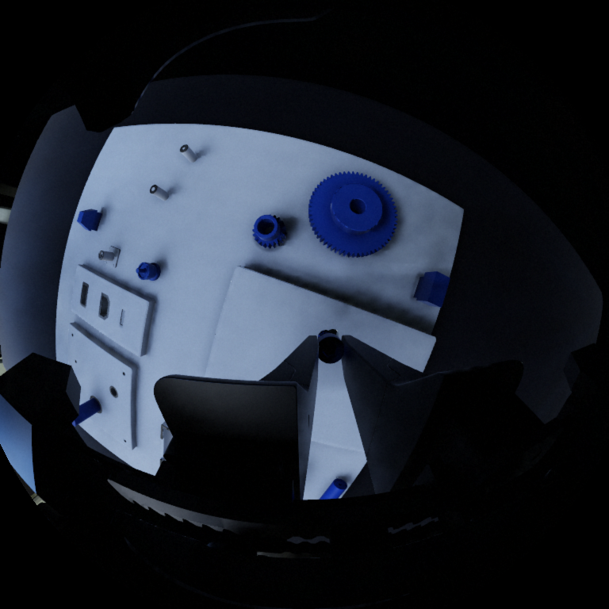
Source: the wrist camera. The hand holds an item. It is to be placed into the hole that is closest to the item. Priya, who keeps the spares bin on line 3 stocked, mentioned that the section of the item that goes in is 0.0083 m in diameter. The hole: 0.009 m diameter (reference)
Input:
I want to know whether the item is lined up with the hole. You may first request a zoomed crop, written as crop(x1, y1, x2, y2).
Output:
crop(270, 280, 370, 380)
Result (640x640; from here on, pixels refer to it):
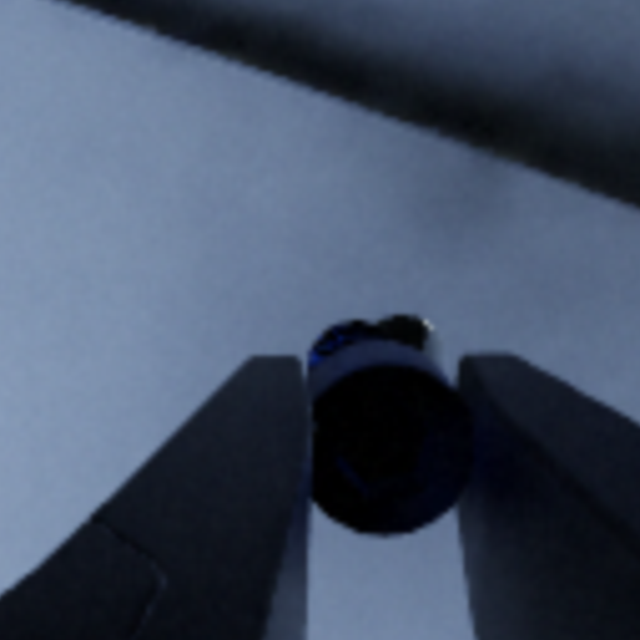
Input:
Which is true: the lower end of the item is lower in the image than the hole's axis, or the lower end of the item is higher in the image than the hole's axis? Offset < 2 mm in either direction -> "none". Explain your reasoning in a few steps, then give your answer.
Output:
Leading end at (352, 364), hole at (401, 359)
Gap along the axis ≈ 17.7 mm
Pushed straight in, it lands at (339, 326)
Its miss has a component of 33.2 px up in the image
Scale that way ≈ 9.71 px/mm
Offset = 33.2 / 9.71 = 3.4 mm
Final answer: higher
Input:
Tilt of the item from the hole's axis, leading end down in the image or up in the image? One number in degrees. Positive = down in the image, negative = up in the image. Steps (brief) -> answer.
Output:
Leading end at (352, 364)
20 mm back along its center line: (376, 421)
If it were straight, that would be at (373, 421)
The difference has a component of 0.6 px down in the image
At about 12.77 px/mm, that's 0.6 / 12.77 = 0.0 mm
Its back end leans asin(0.0 / 20) = 0° that way
Final answer: 0
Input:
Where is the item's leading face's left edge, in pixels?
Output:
(305, 364)
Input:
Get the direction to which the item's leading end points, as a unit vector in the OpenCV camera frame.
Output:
[0.00, -0.08, 1.00]
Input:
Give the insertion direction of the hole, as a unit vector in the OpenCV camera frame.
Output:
[0.01, -0.08, 1.00]
